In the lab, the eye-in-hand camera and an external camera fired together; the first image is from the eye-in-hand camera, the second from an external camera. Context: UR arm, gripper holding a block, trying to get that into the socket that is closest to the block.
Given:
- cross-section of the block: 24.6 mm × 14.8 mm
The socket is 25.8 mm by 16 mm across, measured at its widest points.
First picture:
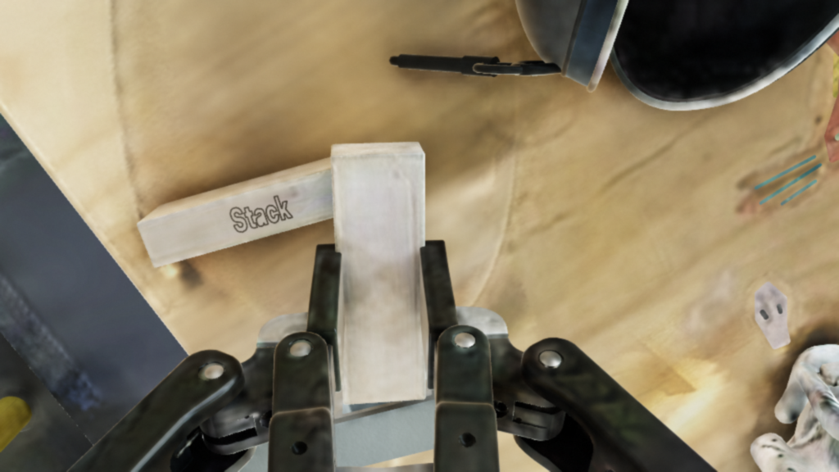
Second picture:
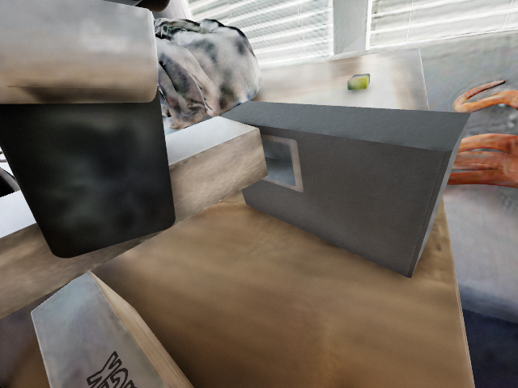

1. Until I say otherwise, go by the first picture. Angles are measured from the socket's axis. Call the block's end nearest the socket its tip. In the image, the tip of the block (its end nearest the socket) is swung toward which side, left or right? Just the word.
left
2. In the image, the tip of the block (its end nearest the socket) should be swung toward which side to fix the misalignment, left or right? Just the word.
right
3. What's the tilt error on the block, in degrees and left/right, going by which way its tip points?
12° left
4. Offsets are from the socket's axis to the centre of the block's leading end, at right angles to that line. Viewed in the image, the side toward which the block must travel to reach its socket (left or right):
Left
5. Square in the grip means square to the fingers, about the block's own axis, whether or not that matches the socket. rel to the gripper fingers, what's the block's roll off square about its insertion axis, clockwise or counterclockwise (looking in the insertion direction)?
counterclockwise
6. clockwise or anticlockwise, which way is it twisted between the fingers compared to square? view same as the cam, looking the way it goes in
anticlockwise
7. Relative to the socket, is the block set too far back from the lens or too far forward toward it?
Too far forward toward the lens, 9 mm.
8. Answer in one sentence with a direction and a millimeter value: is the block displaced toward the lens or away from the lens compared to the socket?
It is displaced 9 mm toward the lens.
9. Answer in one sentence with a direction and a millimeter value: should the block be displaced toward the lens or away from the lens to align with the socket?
It should be displaced 9 mm away from the lens.
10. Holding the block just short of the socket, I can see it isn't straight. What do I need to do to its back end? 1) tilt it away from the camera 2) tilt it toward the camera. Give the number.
1
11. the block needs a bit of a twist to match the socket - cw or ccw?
cw
